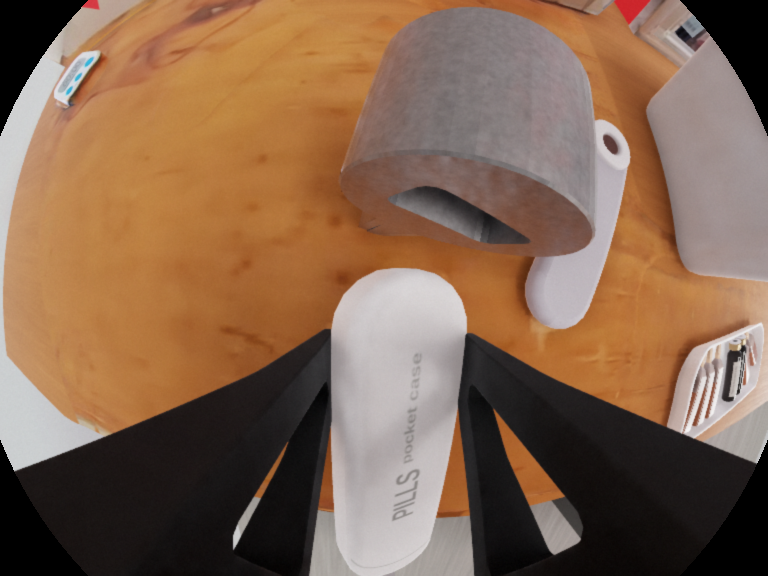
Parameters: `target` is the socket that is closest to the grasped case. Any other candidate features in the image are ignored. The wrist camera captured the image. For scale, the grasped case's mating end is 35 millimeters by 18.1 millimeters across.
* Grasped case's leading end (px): [405, 268]
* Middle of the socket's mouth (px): [464, 220]
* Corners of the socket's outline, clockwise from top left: [381, 199], [431, 182], [537, 244], [482, 243]
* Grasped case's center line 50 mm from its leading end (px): [394, 440]
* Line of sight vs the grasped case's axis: 89.3°
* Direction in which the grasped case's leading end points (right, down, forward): [0.05, -1.00, -0.06]
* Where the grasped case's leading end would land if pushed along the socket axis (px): [418, 212]

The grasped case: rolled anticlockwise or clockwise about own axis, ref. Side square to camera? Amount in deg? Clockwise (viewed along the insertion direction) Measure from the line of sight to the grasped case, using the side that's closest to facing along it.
Clockwise, 32.9°

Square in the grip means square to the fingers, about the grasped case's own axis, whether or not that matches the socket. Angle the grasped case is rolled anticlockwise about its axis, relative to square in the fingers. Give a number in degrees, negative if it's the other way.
-28.7

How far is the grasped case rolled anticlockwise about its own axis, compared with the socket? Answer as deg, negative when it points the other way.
-1.0

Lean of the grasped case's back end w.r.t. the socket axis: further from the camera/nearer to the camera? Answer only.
Further

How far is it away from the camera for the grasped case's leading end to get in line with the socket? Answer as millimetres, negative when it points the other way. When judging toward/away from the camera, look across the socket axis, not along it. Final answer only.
-2

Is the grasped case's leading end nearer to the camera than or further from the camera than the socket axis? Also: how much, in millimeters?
Further, 2 mm
